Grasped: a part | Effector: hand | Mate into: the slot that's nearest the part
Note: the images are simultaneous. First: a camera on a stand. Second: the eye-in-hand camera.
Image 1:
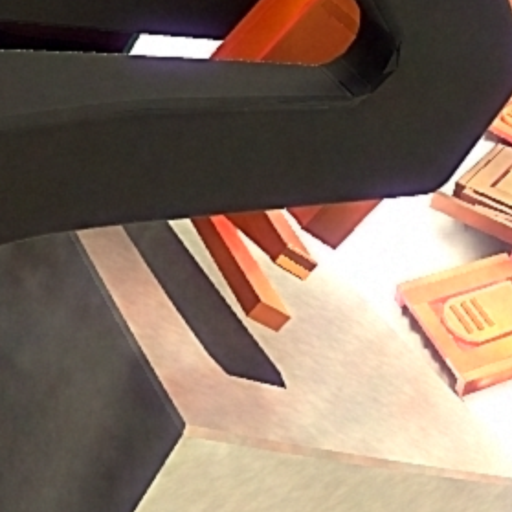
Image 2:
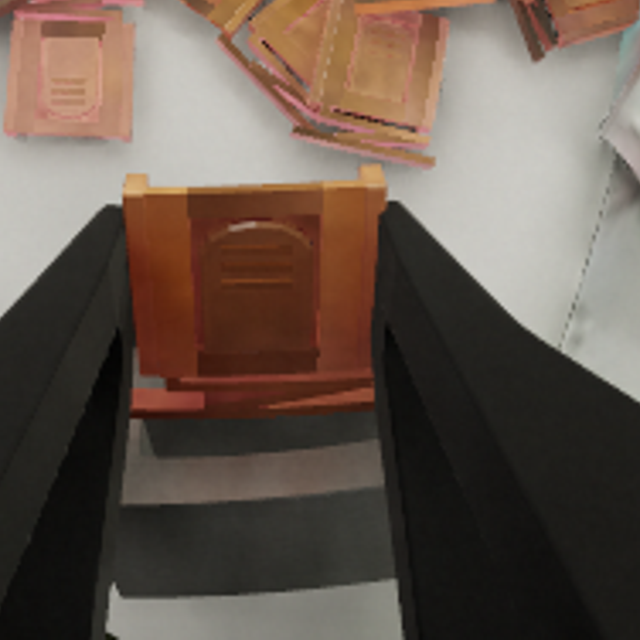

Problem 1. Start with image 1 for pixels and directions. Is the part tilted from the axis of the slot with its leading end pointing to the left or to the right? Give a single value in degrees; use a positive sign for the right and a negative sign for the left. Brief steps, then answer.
Leading end at (197, 217)
10 mm back along its center line: (266, 141)
If it were straight, that would be at (249, 129)
The difference has a component of 20.1 px to the right
At about 10.52 px/mm, that's 20.1 / 10.52 = 1.9 mm
Its rear end leans asin(1.9 / 10) = 11° that way, so its leading end points to the left
=> -11
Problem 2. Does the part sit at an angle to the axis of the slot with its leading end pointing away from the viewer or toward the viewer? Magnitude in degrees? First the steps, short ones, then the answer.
If it were straight, the part would be seen about 75° from end-on
It's seen about 76° from end-on
Its rear end leans 76 - 75 = 1° away from the viewer, so its leading end points toward the viewer
=> 1 degree toward
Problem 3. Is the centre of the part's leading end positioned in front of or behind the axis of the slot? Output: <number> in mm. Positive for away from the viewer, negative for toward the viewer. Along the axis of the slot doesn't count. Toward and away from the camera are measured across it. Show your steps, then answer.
Image 1: leading end at (197, 217), slot at (177, 269)
Image 2: leading end at (257, 407), slot at (274, 427)
Let g be the gap along the axis, d the offset away from image 1's camera, and s the offset to the right in image 1
s ≈ -0.9 mm
In image 1 it looks 5.4 mm out along the axis: 0.95 g + 0.32 d = 5.4
In image 2 it looks -1.7 mm across the axis (right is positive): -0.77 d + 0.64 s = -1.7
Solving: g = 5.2 mm, d = 1.5 mm
=> 1.5
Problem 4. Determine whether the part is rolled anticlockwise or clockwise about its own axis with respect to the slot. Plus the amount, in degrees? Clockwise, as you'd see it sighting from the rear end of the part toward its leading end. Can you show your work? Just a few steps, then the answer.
Across its leading end, its midline runs from (183, 208) to (211, 225)
Matched to the slot, that would run from (182, 208) to (211, 225)
So it's rolled about 1° anticlockwise
=> 1 degree anticlockwise
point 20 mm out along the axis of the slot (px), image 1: (283, 92)
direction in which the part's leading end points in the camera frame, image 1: [-0.67, 0.72, 0.17]
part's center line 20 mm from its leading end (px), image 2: (256, 293)
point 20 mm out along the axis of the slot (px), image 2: (259, 339)
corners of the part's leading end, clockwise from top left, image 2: (131, 398), (381, 388), (385, 409), (129, 419)
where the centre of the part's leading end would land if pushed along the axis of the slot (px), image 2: (261, 427)
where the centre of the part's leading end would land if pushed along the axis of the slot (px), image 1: (172, 260)
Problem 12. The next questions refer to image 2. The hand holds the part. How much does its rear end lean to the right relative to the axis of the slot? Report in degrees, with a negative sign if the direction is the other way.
6
